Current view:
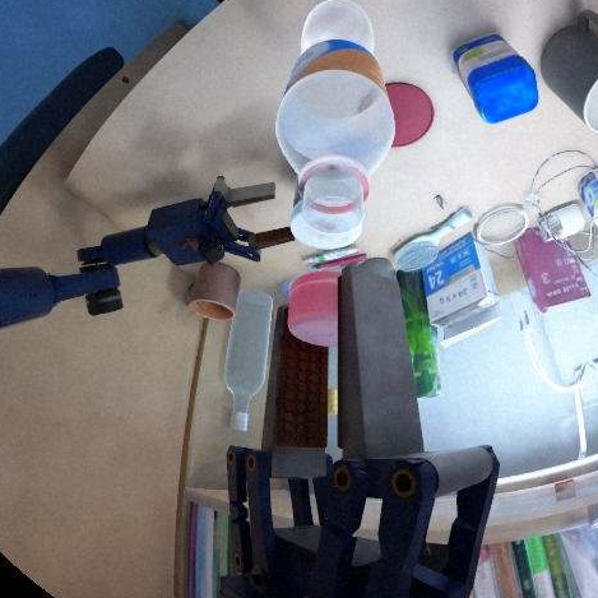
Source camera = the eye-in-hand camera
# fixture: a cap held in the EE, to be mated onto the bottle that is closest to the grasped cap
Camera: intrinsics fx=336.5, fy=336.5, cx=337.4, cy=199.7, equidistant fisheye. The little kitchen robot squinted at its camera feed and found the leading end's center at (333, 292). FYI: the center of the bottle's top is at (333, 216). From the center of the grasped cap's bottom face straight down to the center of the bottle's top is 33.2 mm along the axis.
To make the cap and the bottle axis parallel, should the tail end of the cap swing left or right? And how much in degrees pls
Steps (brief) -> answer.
Leading end at (333, 292)
10 mm back along its center line: (332, 316)
If it were straight, that would be at (333, 317)
The difference has a component of 1.3 px left
At about 2.83 px/mm, that's 1.3 / 2.83 = 0.5 mm
Its tail end leans asin(0.5 / 10) = 3° that way, so its leading end points right
Final answer: right, 3°
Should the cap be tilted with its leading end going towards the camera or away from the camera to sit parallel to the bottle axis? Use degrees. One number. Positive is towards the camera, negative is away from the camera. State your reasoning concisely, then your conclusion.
If it were straight, the cap would be seen about 63° from end-on
It's seen about 62° from end-on
Its tail end leans 63 - 62 = 1° towards the camera, so its leading end points away from the camera
Final answer: +1
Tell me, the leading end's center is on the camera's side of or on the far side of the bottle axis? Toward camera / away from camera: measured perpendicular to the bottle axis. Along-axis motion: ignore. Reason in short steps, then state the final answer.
Leading end at (333, 292), bottle at (333, 216)
Gap along the axis ≈ 33.2 mm
Pushed straight on, it lands at (334, 223)
Its miss has a component of 6.6 px away from the camera
Scale that way ≈ 1.51 px/mm
Offset = 6.6 / 1.51 = 4.4 mm
Final answer: far side
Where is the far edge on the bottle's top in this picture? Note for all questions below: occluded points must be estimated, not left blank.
(332, 235)
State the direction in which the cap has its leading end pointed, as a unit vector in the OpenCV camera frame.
[0.05, -0.72, 0.69]
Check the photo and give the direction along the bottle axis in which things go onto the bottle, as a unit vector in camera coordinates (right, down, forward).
[0.01, -0.73, 0.68]
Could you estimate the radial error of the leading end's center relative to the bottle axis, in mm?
4.4 mm
